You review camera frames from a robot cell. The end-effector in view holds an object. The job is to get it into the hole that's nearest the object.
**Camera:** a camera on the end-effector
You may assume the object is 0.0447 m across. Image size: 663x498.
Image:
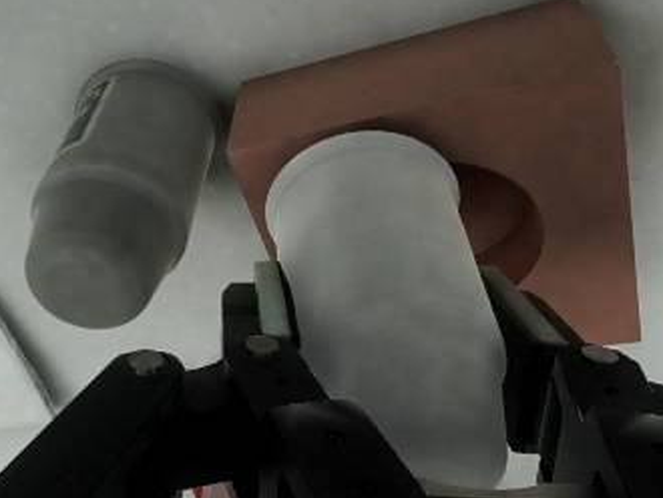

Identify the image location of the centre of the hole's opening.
[436, 243]

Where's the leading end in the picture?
[359, 204]

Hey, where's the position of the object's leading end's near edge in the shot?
[350, 129]

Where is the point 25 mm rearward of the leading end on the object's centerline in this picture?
[375, 280]

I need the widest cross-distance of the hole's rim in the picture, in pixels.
209

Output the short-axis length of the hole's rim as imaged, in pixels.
150

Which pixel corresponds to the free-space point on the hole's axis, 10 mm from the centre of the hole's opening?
[441, 270]

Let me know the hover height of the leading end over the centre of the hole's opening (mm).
3.8

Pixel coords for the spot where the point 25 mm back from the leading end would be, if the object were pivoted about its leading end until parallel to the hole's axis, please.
[361, 276]

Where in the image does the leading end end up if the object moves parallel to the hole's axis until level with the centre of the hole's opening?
[359, 194]

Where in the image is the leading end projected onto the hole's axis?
[438, 253]

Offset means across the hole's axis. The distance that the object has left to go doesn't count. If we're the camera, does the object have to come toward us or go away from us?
away from us

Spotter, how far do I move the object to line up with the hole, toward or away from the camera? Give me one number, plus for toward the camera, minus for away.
-17.1 mm

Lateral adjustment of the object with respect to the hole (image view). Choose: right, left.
Right

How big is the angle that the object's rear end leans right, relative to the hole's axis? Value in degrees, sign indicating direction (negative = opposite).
+6

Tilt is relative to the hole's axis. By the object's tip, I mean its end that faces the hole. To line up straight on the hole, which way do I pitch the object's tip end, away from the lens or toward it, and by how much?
Away from the lens, 3°
